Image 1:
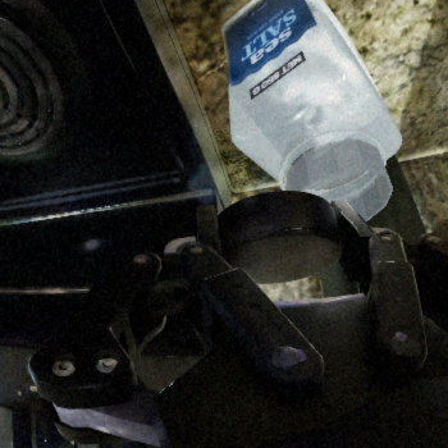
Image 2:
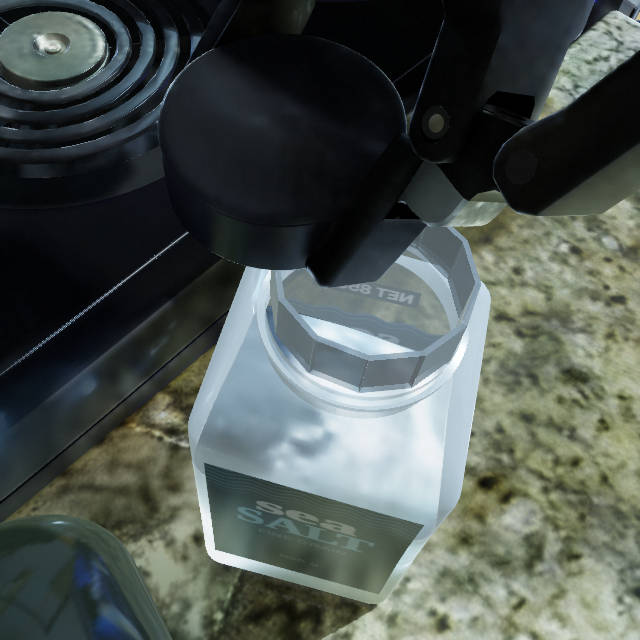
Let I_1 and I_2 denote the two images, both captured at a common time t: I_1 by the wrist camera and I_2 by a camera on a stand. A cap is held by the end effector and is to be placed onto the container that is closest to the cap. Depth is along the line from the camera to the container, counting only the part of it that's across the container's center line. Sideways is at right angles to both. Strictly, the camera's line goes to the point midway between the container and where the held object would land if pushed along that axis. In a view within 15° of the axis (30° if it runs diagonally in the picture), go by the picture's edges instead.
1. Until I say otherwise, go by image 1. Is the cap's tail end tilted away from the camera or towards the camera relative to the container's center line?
away
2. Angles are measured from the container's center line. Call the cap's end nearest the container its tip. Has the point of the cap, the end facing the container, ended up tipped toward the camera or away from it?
Toward the camera
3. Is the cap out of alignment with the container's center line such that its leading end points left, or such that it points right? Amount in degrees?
1° right
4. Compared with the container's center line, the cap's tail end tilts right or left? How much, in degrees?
1° left
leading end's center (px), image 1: (274, 224)
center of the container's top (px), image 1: (342, 203)
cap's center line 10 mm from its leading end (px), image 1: (277, 244)
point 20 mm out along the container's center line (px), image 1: (352, 241)
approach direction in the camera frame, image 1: [0.04, -0.74, 0.67]
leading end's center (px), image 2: (282, 175)
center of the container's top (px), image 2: (377, 268)
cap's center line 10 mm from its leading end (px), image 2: (282, 146)
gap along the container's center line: 5.4 mm
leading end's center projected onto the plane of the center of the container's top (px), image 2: (281, 189)
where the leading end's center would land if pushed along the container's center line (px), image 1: (273, 214)
